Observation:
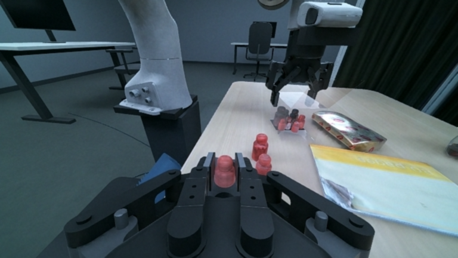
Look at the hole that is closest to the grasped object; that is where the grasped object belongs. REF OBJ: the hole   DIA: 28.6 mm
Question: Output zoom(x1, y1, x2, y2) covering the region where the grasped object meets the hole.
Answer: zoom(160, 130, 260, 230)
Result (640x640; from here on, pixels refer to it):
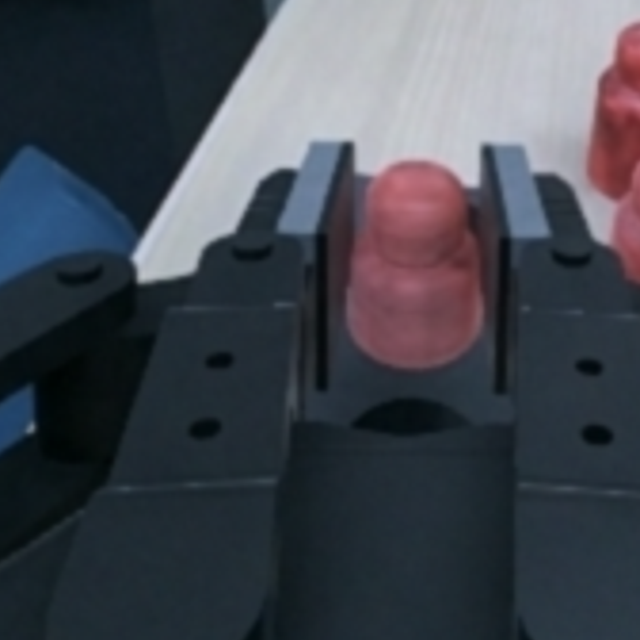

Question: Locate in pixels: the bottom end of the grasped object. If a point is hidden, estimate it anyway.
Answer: (414,317)

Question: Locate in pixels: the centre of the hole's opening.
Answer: (410,469)

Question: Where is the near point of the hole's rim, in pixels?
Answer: (409,553)

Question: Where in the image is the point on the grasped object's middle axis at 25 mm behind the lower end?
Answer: (416,201)

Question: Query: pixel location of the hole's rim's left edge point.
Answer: (329,470)

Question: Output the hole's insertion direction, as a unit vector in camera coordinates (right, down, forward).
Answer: [-0.02, 0.85, 0.52]

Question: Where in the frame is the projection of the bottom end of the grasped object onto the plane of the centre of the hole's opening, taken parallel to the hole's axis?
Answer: (413,415)

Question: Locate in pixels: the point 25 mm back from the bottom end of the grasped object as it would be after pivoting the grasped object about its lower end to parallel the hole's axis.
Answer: (415,210)

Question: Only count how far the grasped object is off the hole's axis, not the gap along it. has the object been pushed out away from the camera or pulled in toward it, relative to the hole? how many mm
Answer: pushed out away from the camera, 10.7 mm

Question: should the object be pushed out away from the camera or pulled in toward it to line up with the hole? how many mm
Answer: pulled in toward the camera, 10.7 mm

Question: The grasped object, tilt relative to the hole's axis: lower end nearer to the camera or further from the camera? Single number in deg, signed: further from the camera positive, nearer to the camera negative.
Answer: -5

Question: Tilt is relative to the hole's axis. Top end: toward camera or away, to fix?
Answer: toward

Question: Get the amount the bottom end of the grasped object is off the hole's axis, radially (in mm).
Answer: 10.7 mm
